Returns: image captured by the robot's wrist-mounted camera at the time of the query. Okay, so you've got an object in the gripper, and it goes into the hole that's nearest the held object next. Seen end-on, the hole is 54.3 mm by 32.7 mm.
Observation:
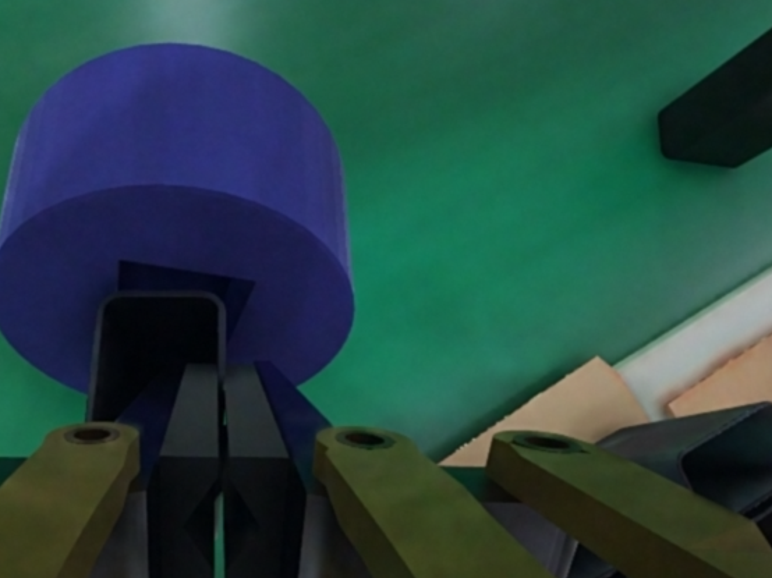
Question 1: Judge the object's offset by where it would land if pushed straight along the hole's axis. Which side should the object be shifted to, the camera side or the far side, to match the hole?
The camera side, 3.2 mm.
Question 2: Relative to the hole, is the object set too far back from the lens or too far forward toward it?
Too far back from the lens, 3.2 mm.
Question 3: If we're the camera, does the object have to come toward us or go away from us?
toward us
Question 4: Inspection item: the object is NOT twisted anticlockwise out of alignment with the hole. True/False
False
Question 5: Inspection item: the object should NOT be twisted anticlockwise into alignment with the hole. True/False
True
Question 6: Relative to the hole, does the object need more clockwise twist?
Yes.
